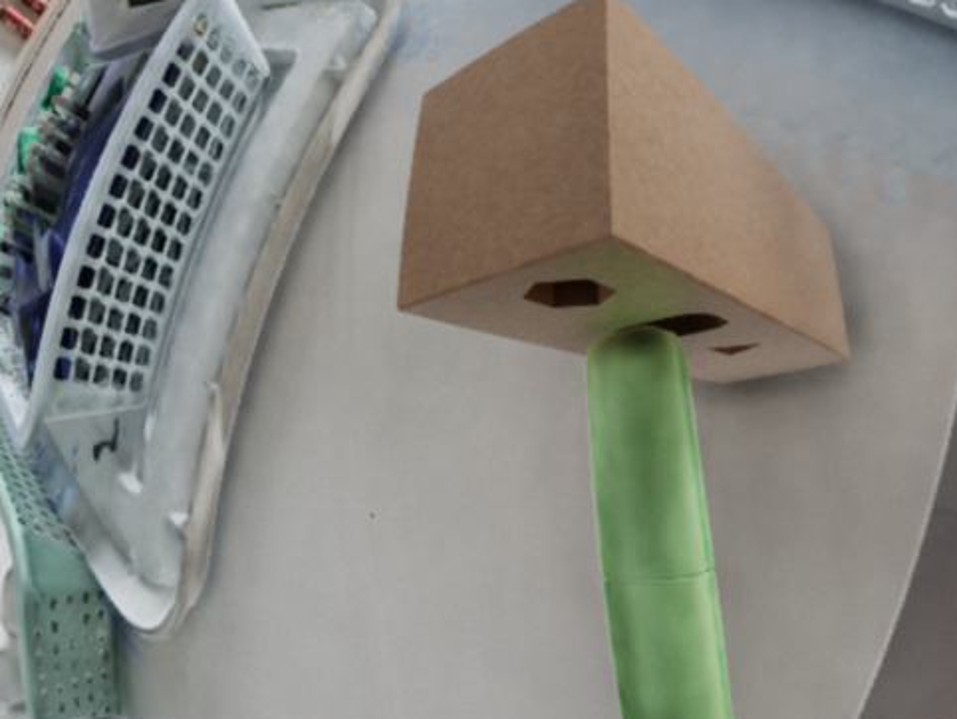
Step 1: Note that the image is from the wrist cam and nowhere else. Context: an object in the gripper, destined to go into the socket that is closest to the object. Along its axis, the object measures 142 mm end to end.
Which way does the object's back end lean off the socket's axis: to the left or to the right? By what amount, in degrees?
2° right
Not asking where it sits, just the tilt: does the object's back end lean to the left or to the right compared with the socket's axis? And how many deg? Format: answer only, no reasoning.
2° right
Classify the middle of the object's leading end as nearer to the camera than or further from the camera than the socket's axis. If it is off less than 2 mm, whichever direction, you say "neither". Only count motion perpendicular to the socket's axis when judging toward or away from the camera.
neither
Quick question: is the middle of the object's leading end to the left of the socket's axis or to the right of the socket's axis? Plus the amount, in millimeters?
6.1 mm left
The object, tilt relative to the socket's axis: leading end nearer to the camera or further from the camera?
Further
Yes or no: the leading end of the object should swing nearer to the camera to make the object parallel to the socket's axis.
Yes
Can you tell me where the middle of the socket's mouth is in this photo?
[669, 328]
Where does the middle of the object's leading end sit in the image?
[632, 335]
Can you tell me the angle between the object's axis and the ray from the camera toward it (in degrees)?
74
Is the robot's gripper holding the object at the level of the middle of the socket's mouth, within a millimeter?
Yes
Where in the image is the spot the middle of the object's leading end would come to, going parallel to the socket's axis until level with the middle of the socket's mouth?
[631, 331]
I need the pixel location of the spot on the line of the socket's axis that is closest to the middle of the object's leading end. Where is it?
[670, 332]
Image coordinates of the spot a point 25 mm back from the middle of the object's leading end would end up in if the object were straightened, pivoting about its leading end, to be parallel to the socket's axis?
[643, 493]
